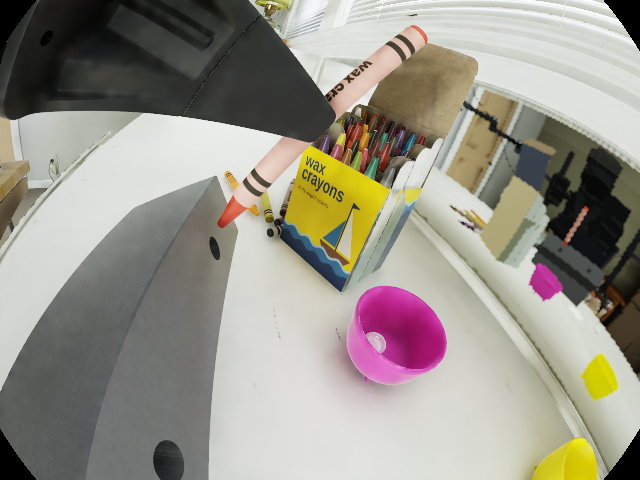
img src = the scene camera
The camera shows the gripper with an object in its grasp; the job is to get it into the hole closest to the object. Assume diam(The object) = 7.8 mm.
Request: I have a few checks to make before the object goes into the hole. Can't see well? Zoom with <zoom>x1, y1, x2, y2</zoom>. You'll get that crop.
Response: <zoom>130, 180, 290, 340</zoom>
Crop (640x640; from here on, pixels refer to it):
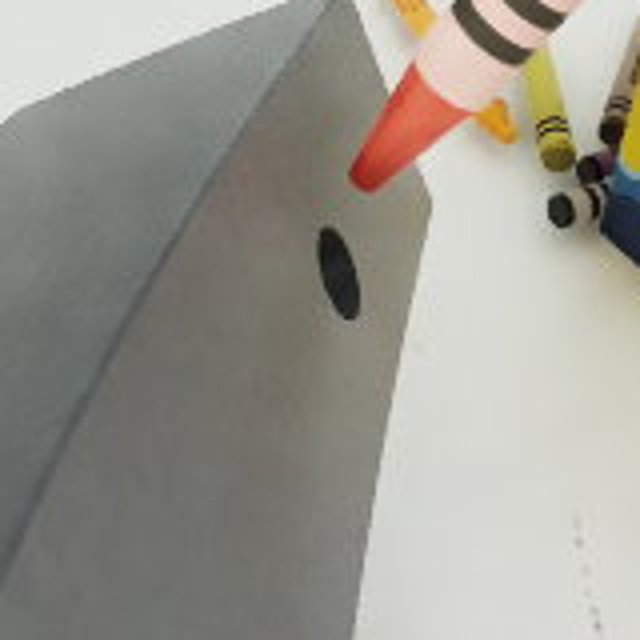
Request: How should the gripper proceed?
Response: Swing the object's tail end 27° toward the bottom of the picture and 19° to the far side, pivoting on its leading end. Shift the object 7.3 mm toward the bottom of the picture and 4.4 mm to the far side. Then push it straight in.
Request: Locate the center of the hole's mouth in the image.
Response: (339, 273)
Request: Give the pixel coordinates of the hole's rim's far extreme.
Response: (355, 266)
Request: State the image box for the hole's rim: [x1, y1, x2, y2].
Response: [317, 226, 360, 321]
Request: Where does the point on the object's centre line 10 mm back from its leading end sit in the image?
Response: (427, 104)
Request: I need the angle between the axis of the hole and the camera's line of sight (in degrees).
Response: 69
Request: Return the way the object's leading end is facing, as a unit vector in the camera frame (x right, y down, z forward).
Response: [-0.71, 0.63, 0.31]
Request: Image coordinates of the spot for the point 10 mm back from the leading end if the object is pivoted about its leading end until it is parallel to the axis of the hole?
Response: (466, 151)
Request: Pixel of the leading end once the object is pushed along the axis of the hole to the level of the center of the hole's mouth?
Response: (300, 201)
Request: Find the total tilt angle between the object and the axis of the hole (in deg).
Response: 33
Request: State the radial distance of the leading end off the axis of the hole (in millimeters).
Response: 8.5
